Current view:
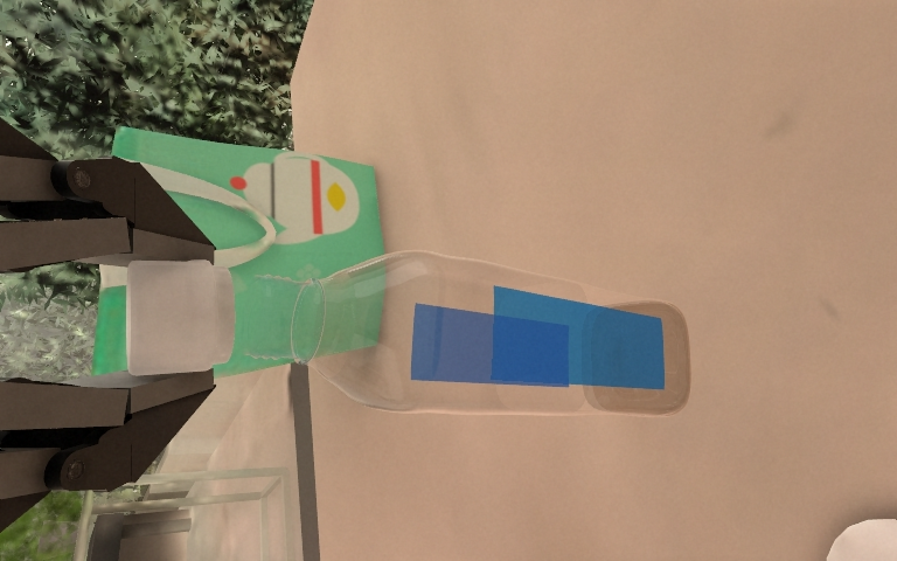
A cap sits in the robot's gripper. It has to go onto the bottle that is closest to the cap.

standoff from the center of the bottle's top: 9.9 mm
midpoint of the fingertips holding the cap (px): (171, 317)
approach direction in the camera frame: [0.82, 0.16, 0.55]
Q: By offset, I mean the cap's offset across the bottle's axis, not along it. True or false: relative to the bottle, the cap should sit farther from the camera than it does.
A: True
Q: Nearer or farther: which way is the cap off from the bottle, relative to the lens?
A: Nearer
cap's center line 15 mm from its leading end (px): (168, 316)
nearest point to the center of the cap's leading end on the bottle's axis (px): (223, 311)
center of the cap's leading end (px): (225, 314)
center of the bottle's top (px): (257, 315)
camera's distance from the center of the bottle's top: 16.9 cm
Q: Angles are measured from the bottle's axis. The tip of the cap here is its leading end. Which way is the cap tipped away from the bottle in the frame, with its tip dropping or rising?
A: rising
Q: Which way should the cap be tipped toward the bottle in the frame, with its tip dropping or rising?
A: dropping
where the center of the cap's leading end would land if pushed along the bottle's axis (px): (259, 318)
